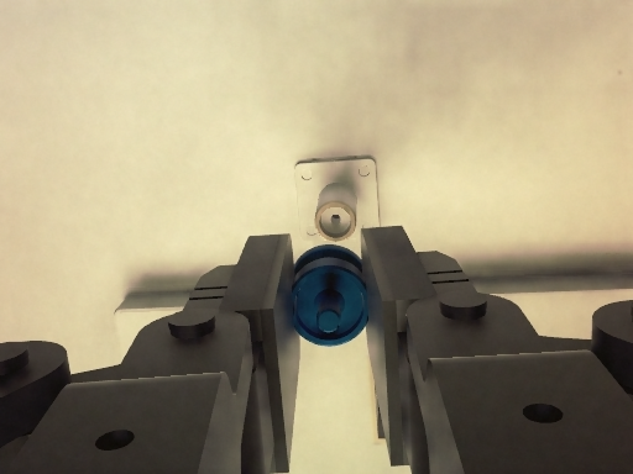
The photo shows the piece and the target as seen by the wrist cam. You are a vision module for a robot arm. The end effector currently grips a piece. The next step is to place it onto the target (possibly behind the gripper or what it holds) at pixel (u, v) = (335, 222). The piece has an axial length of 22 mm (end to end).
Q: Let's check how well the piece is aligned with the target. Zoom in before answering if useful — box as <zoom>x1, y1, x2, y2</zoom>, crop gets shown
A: <zoom>190, 160, 460, 430</zoom>
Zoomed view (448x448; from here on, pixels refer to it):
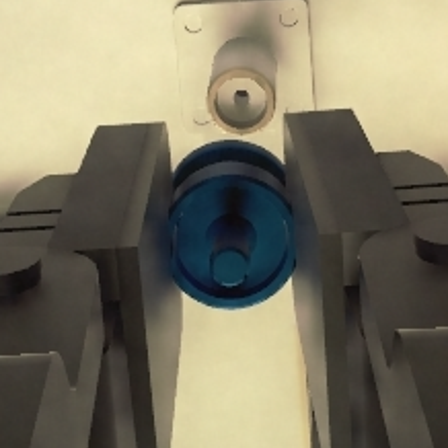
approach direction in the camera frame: [0.08, -0.31, 0.95]
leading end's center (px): (231, 200)
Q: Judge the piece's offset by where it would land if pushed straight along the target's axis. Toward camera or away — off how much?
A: 7 mm away from the camera.
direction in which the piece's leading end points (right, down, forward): [0.02, -0.21, 0.98]
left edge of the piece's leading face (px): (166, 190)
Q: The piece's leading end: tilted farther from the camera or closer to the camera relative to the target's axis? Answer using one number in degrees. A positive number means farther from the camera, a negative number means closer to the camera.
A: +7
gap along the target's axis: 13 mm
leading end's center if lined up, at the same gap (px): (233, 139)
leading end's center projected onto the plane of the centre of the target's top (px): (238, 159)
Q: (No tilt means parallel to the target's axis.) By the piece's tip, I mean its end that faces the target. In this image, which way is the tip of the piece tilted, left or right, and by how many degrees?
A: Left, 2 degrees
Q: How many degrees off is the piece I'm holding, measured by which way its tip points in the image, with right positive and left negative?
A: -2°
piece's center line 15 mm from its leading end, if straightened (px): (222, 259)
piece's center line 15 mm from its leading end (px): (231, 243)
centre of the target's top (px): (240, 103)
